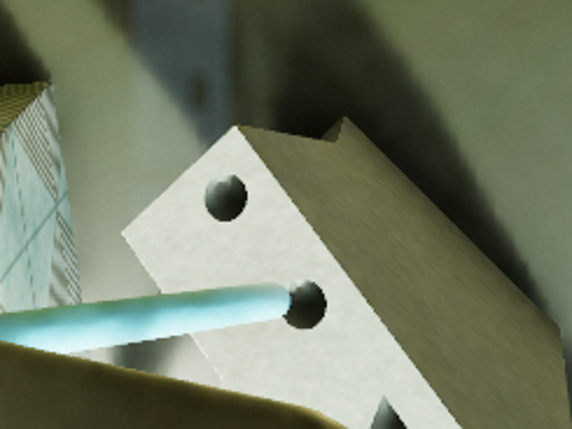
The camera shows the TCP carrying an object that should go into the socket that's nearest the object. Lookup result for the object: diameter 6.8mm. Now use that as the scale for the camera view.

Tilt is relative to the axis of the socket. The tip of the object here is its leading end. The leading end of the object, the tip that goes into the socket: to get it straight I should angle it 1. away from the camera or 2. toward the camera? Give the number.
2

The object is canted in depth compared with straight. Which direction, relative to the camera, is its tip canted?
Away from the camera

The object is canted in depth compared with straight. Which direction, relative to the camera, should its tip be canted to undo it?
Toward the camera

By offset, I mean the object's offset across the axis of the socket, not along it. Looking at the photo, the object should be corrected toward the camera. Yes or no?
No

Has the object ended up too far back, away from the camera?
No

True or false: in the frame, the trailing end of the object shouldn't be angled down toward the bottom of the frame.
True

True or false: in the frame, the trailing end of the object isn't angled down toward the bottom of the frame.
False

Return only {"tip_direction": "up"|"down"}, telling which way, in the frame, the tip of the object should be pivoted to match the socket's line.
{"tip_direction": "down"}

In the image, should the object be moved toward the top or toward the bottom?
Bottom

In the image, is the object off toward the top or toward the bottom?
Top
